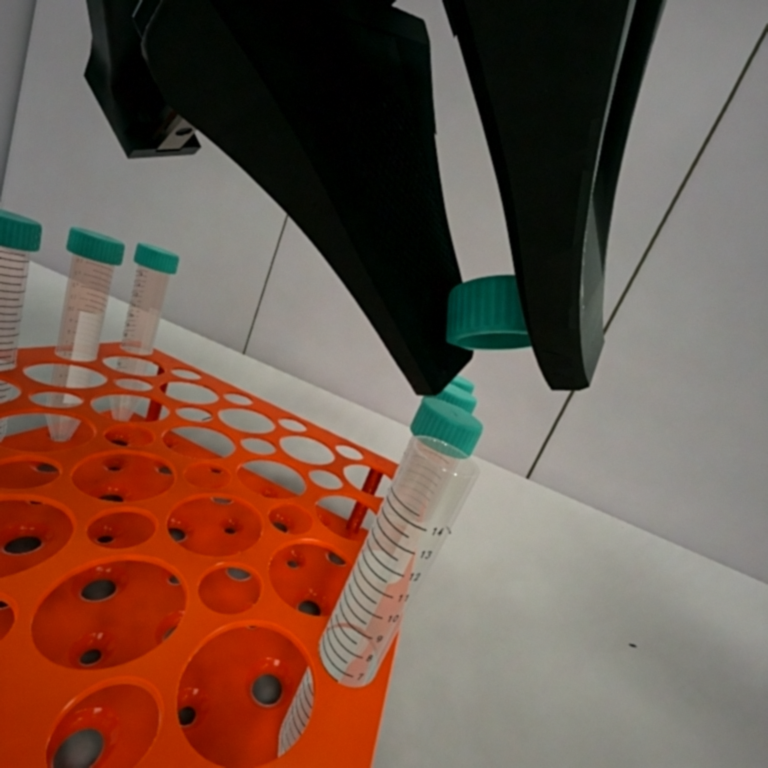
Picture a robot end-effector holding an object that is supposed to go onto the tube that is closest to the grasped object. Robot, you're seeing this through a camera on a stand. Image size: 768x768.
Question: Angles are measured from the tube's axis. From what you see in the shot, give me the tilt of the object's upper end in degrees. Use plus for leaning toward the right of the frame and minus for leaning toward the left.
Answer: -23°

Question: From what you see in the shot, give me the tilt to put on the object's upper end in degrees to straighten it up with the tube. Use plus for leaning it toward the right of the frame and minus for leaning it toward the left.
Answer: 23°

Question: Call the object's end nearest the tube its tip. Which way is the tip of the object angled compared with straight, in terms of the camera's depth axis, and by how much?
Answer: Toward the camera, 14°

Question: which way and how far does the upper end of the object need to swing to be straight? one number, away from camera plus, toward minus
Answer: -14°

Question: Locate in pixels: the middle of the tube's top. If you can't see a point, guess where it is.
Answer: (445, 454)

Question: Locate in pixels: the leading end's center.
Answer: (498, 342)

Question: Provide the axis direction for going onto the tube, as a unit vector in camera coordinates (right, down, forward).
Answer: [-0.37, 0.90, 0.24]

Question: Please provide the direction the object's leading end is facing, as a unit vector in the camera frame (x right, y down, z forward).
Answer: [-0.04, 1.00, -0.08]

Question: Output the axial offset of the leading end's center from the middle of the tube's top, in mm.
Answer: 27.3

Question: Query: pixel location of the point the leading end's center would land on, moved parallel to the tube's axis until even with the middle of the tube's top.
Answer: (445, 454)
